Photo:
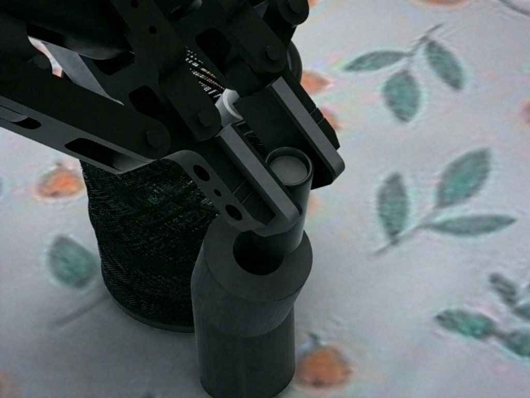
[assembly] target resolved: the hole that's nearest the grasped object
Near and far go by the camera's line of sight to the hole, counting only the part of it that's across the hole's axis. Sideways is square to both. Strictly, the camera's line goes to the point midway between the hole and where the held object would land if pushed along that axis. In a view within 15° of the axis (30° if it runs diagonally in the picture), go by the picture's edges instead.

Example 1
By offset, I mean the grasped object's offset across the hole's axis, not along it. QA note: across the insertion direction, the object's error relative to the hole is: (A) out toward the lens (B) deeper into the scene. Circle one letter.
B
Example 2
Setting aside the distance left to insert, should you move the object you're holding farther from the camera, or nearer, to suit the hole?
Nearer
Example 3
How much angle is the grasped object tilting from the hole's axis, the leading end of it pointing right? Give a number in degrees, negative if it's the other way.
7.8
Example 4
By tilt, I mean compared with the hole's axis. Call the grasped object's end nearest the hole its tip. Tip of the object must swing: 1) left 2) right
1
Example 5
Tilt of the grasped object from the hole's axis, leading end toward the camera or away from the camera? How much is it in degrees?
3.3 degrees toward
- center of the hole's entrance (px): (258, 251)
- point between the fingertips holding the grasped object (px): (289, 185)
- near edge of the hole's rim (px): (249, 272)
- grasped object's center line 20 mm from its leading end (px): (282, 200)
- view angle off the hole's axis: 27.8 degrees
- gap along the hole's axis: 8.2 mm
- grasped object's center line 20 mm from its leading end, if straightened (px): (288, 206)
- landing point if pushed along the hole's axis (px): (271, 244)
